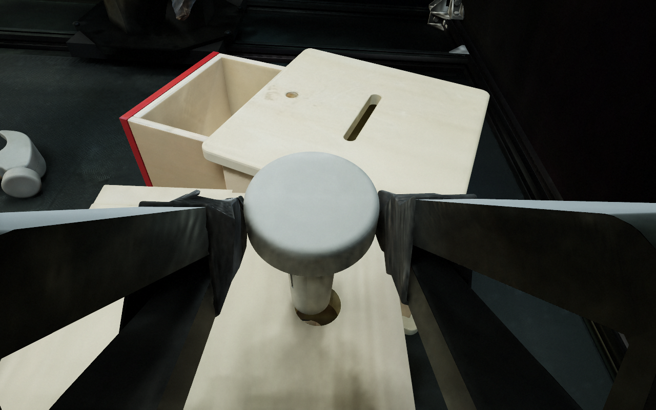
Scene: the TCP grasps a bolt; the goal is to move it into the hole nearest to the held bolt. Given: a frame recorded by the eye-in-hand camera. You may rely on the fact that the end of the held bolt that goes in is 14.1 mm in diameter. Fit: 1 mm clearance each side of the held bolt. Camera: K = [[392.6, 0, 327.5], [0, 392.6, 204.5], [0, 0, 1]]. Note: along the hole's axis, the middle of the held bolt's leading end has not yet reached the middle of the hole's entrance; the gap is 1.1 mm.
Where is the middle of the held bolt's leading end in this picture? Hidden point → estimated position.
(310, 296)
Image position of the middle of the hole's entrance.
(317, 304)
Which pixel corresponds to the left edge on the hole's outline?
(294, 302)
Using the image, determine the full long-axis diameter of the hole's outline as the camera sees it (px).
46
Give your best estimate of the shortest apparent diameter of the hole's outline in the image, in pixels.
41
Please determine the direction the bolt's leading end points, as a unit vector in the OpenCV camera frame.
[-0.04, 0.62, 0.78]
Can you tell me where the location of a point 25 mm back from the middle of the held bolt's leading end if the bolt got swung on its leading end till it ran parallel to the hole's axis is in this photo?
(312, 254)
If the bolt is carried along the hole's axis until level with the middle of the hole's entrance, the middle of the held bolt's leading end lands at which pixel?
(310, 298)
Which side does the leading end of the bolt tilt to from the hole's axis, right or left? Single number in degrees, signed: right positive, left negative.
1
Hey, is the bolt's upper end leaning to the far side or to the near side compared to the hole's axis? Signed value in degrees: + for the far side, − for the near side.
-5
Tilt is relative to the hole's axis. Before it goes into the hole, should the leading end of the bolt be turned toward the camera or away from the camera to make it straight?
toward
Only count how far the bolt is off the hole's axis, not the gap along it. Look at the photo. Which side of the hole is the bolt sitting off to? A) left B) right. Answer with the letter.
A
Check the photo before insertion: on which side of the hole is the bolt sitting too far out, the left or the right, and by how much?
The left, 2.6 mm
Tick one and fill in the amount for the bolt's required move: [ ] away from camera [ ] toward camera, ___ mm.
Toward camera, 2.1 mm
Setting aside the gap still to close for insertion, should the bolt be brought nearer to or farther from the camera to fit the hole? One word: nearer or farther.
nearer
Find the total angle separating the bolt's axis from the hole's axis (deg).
5
